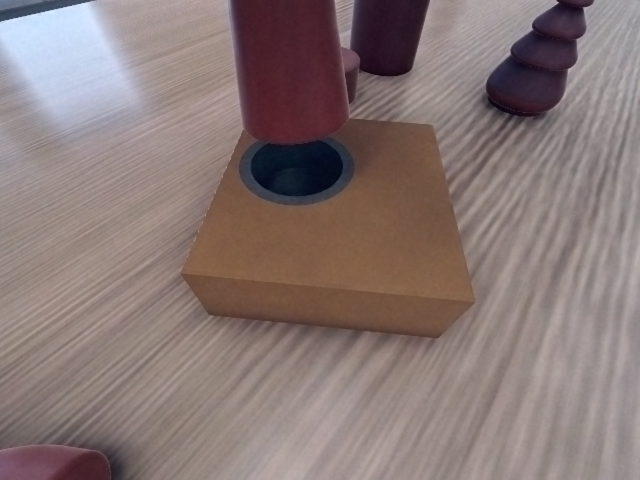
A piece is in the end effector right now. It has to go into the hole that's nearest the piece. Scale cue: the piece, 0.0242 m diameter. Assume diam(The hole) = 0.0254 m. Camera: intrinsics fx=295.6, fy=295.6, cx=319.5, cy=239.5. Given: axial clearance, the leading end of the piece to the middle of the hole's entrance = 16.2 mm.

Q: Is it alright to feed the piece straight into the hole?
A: Not yet. Tilt the piece's top 5.0 deg right and 5.0 deg closer to the camera, pivoting on its bottom. Shift the piece 3.8 mm farther from the camera. Then slide it straight in.
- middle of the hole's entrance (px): x=297, y=163
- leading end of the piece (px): x=296, y=116
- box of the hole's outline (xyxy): [250, 136, 342, 196]
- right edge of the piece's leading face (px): x=349, y=111
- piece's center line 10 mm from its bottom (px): x=289, y=68
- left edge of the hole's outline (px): x=250, y=164
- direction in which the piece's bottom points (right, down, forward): [0.07, 0.66, 0.75]
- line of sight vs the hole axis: 51.3 deg
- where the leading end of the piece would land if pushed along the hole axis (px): x=298, y=172
